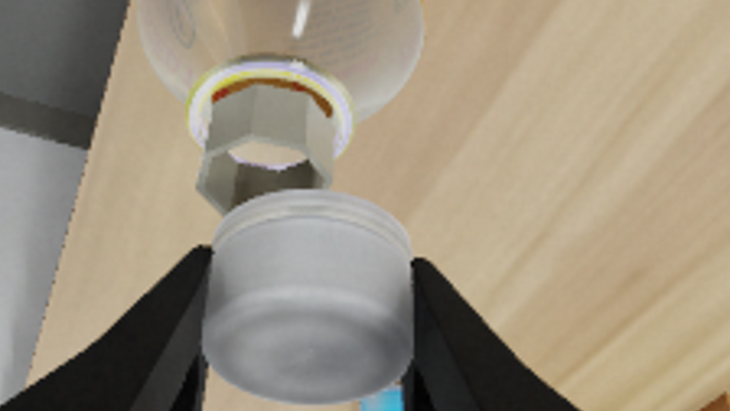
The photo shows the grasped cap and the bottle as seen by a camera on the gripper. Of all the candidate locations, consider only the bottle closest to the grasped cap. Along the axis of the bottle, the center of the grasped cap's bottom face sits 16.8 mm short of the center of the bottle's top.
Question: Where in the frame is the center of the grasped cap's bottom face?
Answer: (311, 254)
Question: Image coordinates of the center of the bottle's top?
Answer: (263, 184)
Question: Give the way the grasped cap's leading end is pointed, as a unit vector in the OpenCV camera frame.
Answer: [0.03, -0.60, 0.80]
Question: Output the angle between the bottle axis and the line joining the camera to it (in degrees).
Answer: 50
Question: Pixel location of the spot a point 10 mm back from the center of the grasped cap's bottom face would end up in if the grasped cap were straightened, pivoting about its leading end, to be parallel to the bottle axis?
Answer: (309, 315)
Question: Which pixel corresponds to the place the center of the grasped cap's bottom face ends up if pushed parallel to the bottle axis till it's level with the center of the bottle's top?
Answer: (315, 168)
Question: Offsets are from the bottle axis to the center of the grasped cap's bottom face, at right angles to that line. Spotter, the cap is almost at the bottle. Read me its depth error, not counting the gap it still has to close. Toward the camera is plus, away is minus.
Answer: +4.8 mm
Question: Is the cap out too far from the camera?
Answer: No
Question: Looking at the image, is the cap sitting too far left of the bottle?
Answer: No
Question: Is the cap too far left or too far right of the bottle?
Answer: right
